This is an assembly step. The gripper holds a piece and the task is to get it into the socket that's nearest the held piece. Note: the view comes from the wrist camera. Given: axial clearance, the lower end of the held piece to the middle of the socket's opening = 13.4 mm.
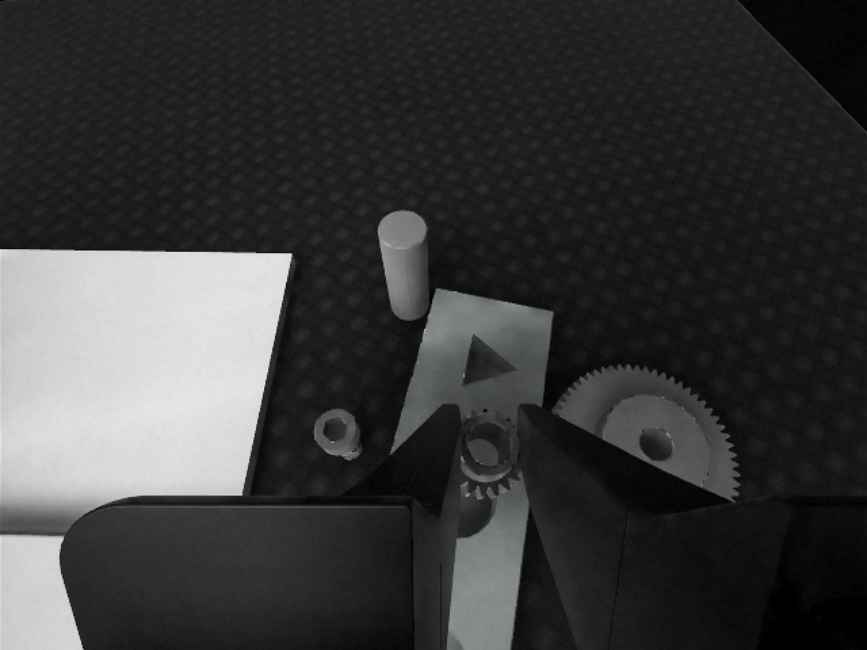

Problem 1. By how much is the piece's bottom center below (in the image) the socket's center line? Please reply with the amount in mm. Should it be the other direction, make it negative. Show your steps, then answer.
Bottom at [480, 457], socket at [457, 494]
Gap along the axis ≈ 13.4 mm
Pushed straight in, it lands at [476, 465]
Its miss has a component of 29.3 px toward the top of the picture
Scale that way ≈ 3.42 px/mm
Offset = 29.3 / 3.42 = 8.6 mm
=> -8.6
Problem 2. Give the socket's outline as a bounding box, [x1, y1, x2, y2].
[418, 454, 497, 538]
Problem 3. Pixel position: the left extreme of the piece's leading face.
[440, 457]
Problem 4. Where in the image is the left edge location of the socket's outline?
[418, 494]
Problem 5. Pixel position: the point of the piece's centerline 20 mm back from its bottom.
[488, 444]
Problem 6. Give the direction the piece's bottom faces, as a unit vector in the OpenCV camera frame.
[-0.01, 0.44, 0.90]
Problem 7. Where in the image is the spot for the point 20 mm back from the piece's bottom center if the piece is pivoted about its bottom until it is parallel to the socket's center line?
[487, 442]
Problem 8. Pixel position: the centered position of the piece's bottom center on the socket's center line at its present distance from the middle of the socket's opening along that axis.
[460, 489]
